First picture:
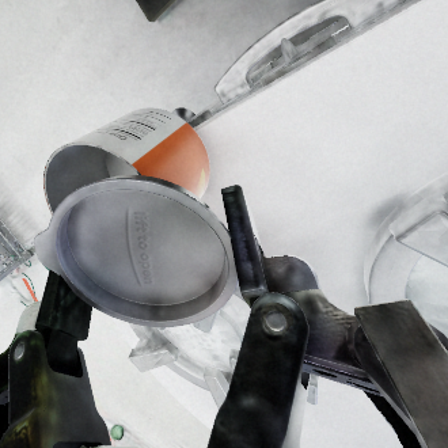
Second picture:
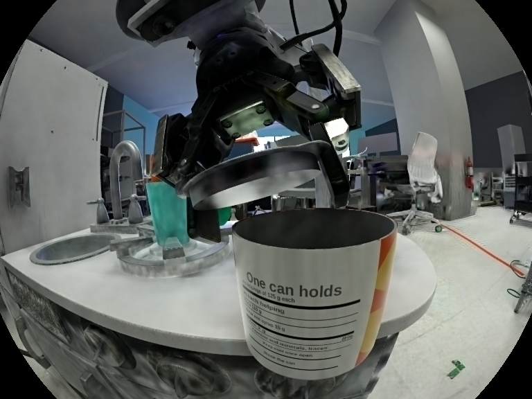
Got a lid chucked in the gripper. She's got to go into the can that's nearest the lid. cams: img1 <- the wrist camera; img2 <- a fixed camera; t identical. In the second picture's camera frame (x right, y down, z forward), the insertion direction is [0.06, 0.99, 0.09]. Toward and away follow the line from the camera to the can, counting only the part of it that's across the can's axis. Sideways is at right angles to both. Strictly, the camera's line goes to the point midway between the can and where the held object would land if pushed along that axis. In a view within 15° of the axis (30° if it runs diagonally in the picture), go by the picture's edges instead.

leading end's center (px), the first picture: (143, 248)
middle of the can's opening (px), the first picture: (99, 211)
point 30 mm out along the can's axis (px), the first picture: (49, 256)
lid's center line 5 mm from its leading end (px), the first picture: (140, 258)
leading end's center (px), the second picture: (257, 192)
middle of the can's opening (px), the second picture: (314, 222)
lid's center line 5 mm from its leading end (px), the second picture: (254, 182)
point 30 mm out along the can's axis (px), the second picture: (310, 144)
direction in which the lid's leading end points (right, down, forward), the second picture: [0.28, 0.96, -0.09]
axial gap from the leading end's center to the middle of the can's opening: 11.8 mm
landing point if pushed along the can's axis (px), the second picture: (259, 217)
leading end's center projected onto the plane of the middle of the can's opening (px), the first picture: (157, 229)
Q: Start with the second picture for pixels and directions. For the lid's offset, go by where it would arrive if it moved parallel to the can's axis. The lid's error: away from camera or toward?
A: Away from the camera.
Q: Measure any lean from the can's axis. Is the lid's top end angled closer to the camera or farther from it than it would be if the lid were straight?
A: It's angled farther from the camera.
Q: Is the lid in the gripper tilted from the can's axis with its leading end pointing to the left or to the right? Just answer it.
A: right
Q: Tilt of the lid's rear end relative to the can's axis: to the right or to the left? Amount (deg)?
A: 14° left
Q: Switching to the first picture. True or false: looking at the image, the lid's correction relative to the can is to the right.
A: False
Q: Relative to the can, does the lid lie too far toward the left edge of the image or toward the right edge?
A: It lies too far toward the right edge.
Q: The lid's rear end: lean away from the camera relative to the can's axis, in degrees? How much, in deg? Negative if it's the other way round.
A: -10
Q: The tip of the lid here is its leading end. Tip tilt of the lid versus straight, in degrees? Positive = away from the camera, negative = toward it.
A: +10°
